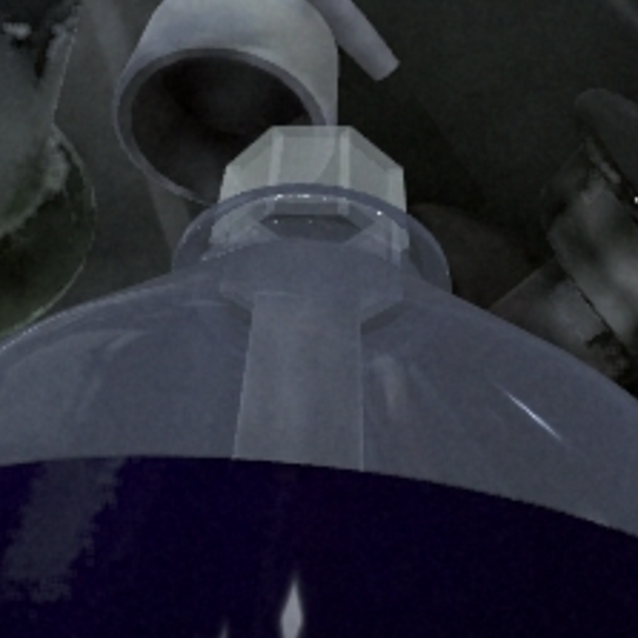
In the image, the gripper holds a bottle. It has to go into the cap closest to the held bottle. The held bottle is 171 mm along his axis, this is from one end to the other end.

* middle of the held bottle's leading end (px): (313, 194)
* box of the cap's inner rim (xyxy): [130, 56, 315, 200]
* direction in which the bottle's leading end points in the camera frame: [0.10, -0.67, 0.74]
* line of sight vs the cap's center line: 42 degrees
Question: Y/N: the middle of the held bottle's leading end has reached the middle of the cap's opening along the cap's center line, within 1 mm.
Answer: no
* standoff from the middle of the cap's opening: 5.9 mm
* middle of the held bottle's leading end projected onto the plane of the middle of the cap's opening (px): (317, 155)
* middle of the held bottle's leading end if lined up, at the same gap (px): (212, 172)
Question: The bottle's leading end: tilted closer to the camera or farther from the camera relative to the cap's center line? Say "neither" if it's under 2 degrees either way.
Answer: farther
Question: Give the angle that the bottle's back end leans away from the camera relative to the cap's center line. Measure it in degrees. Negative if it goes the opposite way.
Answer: -3
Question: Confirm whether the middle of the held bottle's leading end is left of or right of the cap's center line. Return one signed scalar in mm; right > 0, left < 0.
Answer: 10.5
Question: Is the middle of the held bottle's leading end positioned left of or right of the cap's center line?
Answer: right
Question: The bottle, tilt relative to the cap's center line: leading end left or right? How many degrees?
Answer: 1 degree left
